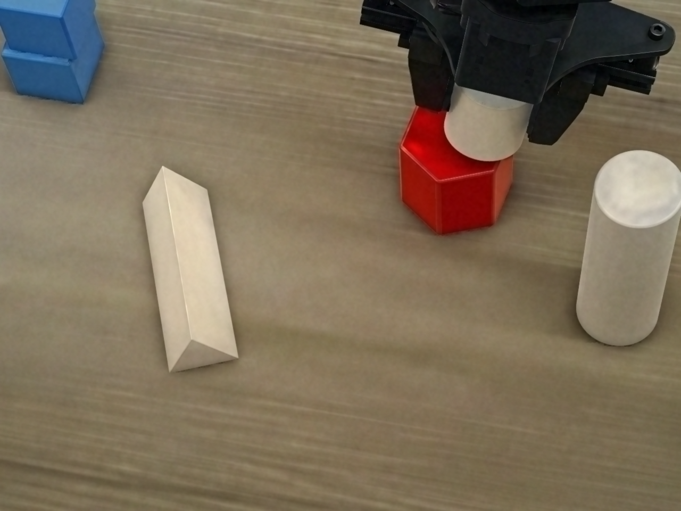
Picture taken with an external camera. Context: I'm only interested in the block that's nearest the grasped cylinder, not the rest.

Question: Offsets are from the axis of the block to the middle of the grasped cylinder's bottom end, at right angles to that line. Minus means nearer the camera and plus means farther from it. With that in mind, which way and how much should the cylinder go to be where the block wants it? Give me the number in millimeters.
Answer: +1.9 mm

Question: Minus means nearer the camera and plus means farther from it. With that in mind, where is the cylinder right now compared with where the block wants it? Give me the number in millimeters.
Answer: -1.9 mm

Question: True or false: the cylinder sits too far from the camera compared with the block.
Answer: False

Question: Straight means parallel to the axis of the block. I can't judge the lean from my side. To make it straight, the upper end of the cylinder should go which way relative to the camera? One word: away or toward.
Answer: toward

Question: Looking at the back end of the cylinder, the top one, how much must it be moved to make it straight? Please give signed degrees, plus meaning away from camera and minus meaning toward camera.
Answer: -8°

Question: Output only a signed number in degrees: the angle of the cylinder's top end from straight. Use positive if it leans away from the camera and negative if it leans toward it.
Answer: 8

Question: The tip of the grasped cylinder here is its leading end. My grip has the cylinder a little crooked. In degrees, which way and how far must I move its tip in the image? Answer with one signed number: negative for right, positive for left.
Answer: -10°

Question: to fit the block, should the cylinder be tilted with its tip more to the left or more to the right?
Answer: right

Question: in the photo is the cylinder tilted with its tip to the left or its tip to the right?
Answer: left

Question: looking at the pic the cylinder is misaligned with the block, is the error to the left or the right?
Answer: to the right
